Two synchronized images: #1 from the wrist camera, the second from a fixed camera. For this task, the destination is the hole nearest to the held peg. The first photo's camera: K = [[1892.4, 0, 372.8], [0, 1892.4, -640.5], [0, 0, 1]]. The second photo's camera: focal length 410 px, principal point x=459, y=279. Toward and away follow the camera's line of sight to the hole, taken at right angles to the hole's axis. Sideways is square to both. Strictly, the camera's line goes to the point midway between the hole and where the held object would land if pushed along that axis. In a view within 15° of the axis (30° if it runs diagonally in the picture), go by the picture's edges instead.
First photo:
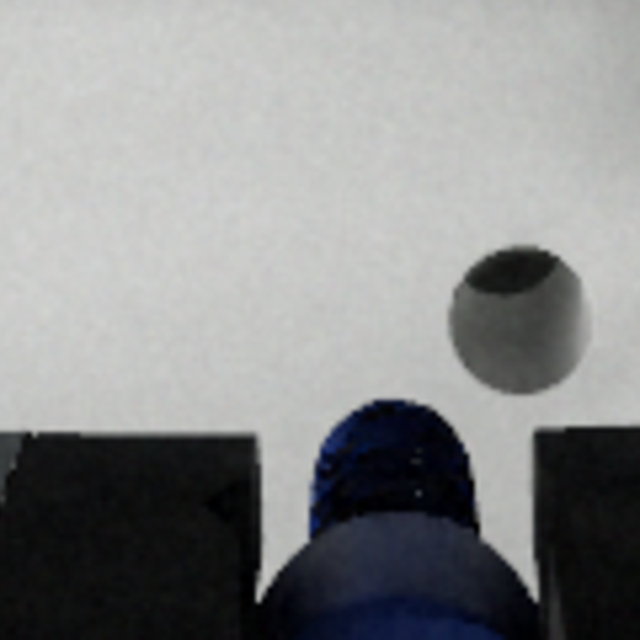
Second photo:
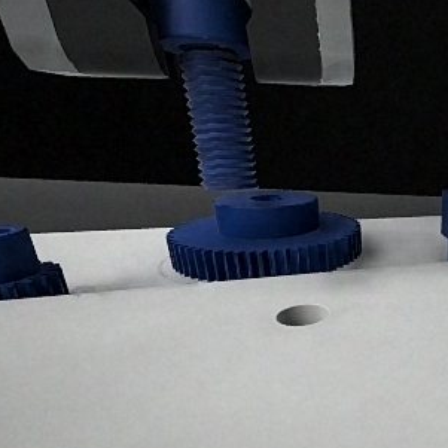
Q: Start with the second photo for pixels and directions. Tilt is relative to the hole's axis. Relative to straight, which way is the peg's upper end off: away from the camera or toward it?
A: Its upper end is off away from the camera.
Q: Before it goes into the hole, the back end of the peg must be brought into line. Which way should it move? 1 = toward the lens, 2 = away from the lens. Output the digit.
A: 1
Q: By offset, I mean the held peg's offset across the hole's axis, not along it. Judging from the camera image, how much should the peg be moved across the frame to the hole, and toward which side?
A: 8.7 mm toward the right
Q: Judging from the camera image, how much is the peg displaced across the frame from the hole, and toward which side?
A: 8.7 mm toward the left
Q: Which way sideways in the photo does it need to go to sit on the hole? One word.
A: right
